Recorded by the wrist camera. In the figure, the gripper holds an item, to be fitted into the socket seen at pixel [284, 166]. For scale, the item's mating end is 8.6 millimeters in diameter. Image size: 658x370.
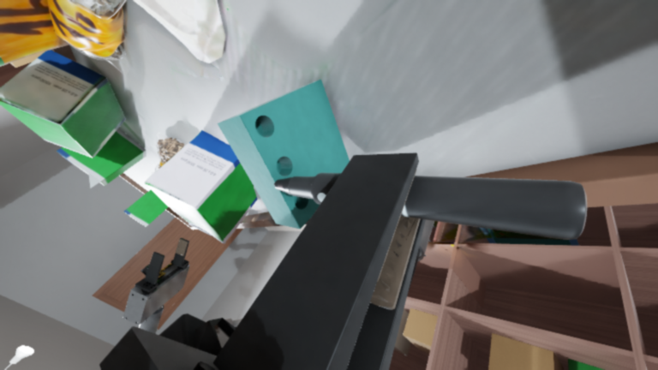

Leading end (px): x=274, y=184
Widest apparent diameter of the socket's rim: 20 px
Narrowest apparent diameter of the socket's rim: 16 px
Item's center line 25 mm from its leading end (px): x=305, y=186
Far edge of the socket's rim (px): x=292, y=166
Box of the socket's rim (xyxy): [276, 156, 292, 176]
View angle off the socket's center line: 38°
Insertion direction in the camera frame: [-0.75, -0.02, 0.66]
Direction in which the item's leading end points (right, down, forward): [-0.79, -0.06, 0.61]
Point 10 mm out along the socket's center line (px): x=295, y=165
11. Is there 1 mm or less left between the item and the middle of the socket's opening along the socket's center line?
Yes
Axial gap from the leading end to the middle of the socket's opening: 0.000 m
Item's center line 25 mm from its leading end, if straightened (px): x=303, y=185
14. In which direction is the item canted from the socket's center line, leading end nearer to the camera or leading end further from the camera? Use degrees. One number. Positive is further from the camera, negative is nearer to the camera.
-4
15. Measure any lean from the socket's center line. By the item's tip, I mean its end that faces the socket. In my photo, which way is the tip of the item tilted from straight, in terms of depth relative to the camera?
Toward the camera
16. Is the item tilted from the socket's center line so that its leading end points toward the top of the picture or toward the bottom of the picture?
Up
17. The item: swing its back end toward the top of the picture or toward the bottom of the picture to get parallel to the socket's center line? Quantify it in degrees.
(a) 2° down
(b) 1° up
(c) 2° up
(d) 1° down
c
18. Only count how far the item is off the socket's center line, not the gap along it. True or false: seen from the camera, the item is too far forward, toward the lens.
True
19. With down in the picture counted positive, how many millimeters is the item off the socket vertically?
11 mm
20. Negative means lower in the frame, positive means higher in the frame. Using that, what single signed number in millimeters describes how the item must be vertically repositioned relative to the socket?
+11 mm
